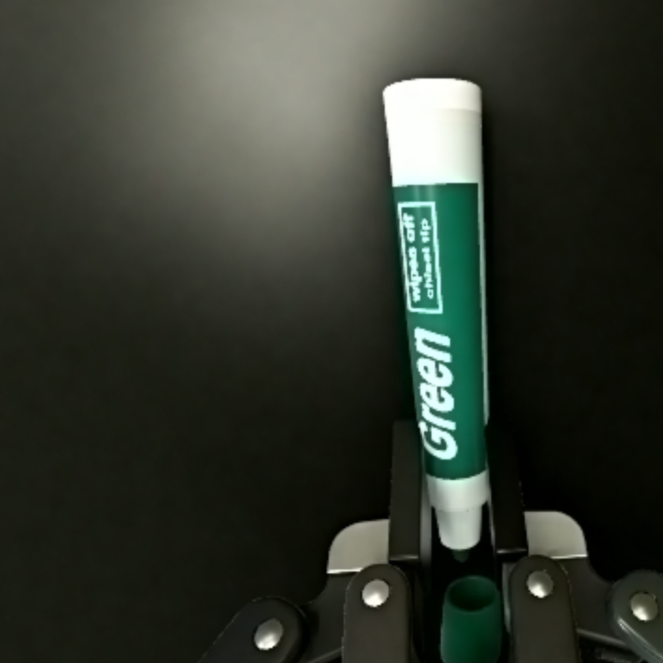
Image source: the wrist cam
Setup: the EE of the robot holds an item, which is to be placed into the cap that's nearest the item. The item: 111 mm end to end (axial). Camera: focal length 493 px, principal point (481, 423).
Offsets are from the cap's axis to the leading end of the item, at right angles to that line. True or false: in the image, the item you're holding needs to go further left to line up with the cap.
False
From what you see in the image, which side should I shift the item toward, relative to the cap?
The right
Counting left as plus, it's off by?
2.7 mm
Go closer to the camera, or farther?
Closer.
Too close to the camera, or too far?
Too far.
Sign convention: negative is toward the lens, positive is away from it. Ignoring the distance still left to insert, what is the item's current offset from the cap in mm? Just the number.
2.0
